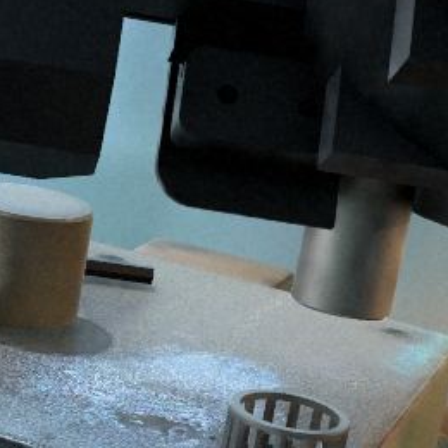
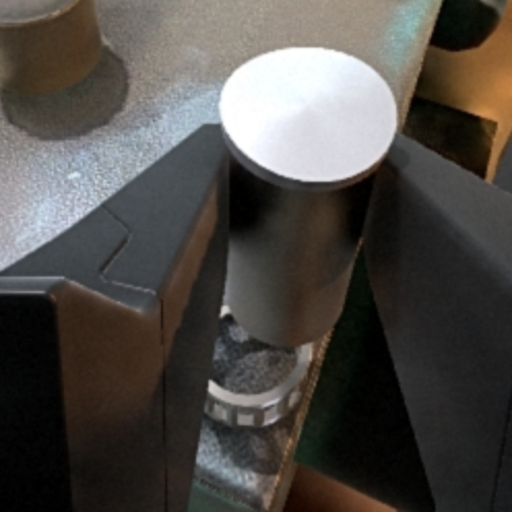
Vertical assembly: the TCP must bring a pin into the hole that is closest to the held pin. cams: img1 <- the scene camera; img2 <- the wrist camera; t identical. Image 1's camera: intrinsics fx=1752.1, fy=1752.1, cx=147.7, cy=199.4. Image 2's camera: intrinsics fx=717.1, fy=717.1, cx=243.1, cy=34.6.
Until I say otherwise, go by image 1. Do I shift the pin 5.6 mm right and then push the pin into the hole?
No. That move goes the wrong way. Tilt the pin's top 3° towards the camera, pivoting on its bottom. Move the pin 5.6 mm left. Then slide it straight in.
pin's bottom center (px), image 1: (340, 306)
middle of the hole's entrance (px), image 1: (289, 410)
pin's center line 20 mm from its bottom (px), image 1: (360, 208)
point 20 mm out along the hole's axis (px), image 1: (309, 316)
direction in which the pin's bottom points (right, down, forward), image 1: [-0.18, 0.97, 0.17]
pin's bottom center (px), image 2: (284, 288)
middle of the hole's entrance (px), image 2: (247, 337)
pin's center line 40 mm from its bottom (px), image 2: (304, 135)
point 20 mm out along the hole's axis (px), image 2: (250, 292)
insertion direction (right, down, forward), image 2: [-0.02, 0.69, 0.72]
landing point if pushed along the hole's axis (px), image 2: (277, 341)
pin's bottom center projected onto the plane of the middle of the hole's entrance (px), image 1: (317, 416)
